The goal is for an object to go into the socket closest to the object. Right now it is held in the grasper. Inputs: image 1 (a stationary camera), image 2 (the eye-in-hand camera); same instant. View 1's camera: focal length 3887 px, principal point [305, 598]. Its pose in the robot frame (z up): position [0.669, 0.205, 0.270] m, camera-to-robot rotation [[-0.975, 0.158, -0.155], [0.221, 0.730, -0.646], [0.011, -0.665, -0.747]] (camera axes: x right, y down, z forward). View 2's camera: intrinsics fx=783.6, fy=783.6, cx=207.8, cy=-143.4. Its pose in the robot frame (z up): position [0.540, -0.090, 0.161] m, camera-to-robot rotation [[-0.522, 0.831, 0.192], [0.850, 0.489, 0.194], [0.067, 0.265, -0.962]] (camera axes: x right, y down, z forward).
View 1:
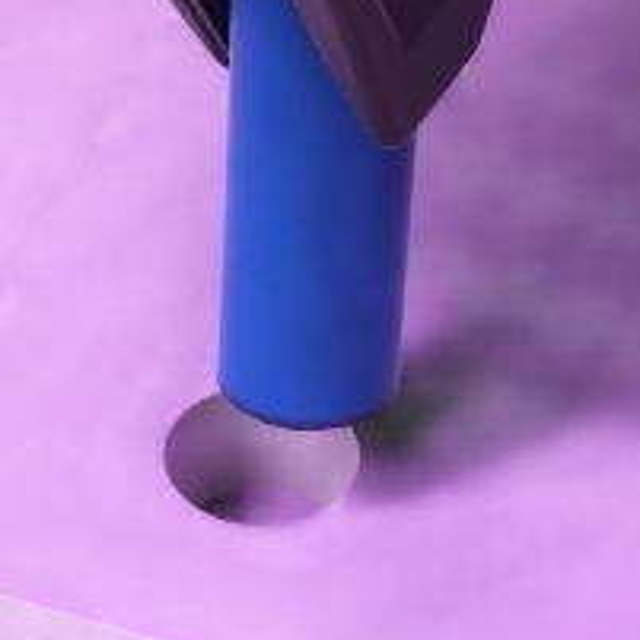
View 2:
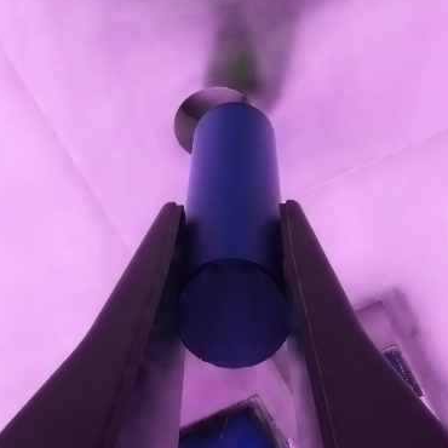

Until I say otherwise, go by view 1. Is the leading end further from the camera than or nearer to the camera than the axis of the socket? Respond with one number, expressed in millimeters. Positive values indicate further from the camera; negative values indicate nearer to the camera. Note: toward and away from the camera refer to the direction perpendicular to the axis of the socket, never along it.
0
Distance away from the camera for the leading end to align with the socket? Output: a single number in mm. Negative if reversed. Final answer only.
0
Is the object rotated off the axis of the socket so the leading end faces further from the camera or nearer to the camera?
nearer
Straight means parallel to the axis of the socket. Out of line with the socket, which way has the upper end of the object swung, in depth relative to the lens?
Away from the lens
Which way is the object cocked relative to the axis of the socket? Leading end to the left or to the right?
left
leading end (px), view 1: [307, 382]
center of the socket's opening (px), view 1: [261, 453]
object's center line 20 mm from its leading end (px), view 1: [318, 187]
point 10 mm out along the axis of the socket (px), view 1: [261, 374]
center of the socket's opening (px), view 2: [215, 124]
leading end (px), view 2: [234, 139]
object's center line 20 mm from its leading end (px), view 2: [233, 195]
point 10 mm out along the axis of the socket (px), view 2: [219, 154]
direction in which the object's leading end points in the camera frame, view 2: [0.04, -0.11, 0.99]
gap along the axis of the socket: 9 mm
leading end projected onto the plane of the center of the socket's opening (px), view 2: [230, 112]
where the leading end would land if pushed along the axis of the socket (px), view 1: [306, 455]
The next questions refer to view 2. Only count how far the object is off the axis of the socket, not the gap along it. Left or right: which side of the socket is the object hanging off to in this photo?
right
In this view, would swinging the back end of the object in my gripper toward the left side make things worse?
Yes
